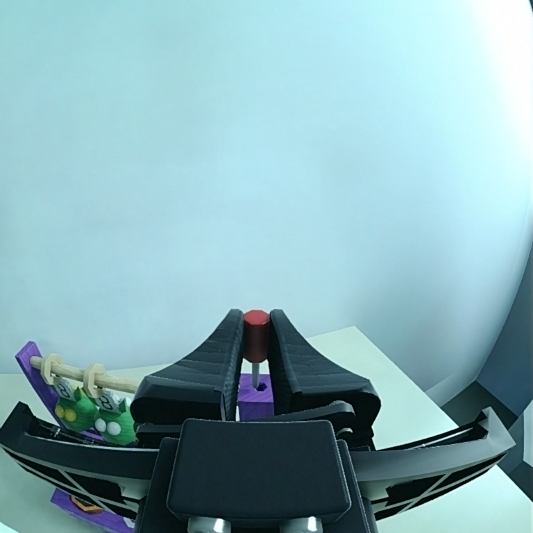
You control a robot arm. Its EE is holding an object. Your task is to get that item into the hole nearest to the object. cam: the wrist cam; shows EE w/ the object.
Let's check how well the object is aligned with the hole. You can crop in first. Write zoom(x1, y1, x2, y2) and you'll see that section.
zoom(210, 320, 310, 420)
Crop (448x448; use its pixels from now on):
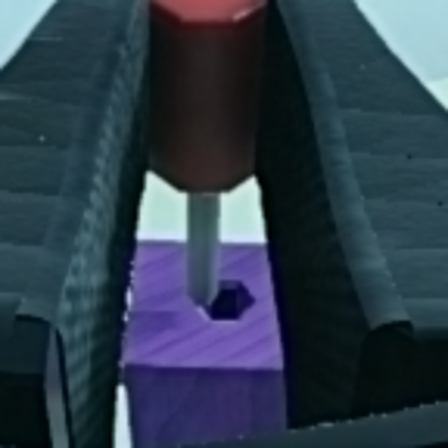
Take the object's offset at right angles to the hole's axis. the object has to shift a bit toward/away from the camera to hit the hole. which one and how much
away, 2.8 mm
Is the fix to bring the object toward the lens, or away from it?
Away from the lens, 2.8 mm.
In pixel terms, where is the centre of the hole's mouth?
[223, 300]
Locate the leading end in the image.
[201, 302]
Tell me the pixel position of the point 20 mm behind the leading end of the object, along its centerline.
[203, 187]
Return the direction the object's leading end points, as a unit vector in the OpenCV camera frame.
[-0.04, 0.93, 0.37]
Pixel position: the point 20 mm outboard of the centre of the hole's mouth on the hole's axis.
[224, 189]
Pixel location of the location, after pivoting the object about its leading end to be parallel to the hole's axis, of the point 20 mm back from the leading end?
[200, 189]
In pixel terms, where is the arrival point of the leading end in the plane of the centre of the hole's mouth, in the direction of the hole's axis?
[201, 316]
